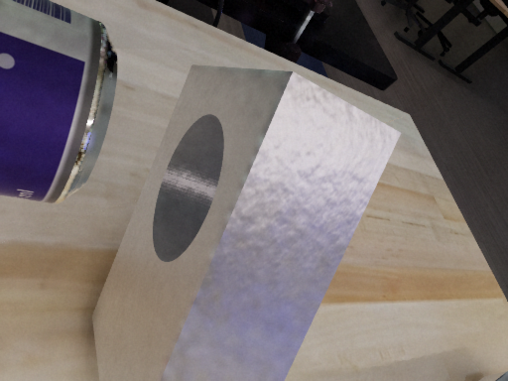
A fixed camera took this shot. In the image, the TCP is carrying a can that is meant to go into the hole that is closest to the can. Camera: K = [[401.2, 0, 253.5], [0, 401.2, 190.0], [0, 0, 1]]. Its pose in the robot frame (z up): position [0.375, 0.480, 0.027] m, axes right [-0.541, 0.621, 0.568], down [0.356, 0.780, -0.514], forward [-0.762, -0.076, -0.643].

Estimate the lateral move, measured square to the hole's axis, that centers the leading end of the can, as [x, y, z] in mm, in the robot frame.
[2.6, 2.7, -11.9]

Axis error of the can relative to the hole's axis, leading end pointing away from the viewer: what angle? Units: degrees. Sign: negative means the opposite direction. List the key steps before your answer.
If it were straight, the can would be seen about 84° from end-on
It's seen about 79° from end-on
Its back end leans 84 - 79 = 5° toward the viewer, so its leading end points away from the viewer
So: 5

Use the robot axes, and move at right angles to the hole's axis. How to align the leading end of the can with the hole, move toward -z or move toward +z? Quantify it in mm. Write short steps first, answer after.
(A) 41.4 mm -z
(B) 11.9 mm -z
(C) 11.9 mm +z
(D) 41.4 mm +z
Move toward the bottom of the picture ≈ 10.7 mm, along [0.52, 0.53, -0.67]
Move away from the viewer ≈ 6.4 mm, along [-0.47, -0.48, -0.74]
z: 10.7 × -0.67 + 6.4 × -0.74 = -11.9 mm
So: B

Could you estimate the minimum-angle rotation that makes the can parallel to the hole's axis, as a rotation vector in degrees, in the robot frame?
[0, 0, -7]

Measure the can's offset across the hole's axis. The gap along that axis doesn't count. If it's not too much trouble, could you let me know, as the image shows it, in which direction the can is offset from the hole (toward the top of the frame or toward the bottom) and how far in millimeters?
Toward the top of the frame, 10.7 mm

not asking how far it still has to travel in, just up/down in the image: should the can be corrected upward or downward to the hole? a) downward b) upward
a

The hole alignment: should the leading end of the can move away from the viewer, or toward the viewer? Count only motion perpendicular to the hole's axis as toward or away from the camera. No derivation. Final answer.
Away

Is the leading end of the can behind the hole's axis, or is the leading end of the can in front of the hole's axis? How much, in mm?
In front, 6.4 mm
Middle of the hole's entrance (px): (184, 186)
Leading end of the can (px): (92, 118)
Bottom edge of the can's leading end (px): (73, 193)
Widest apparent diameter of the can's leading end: 157 px
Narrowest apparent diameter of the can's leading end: 32 px
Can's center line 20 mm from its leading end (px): (15, 96)
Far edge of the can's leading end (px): (78, 117)
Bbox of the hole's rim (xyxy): [152, 114, 223, 261]
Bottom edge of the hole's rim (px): (158, 258)
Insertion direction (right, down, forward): [0.82, 0.29, 0.49]
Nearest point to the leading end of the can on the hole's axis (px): (78, 151)
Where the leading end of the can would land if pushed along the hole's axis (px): (200, 159)
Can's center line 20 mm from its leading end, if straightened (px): (17, 90)
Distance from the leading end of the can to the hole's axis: 12.5 mm
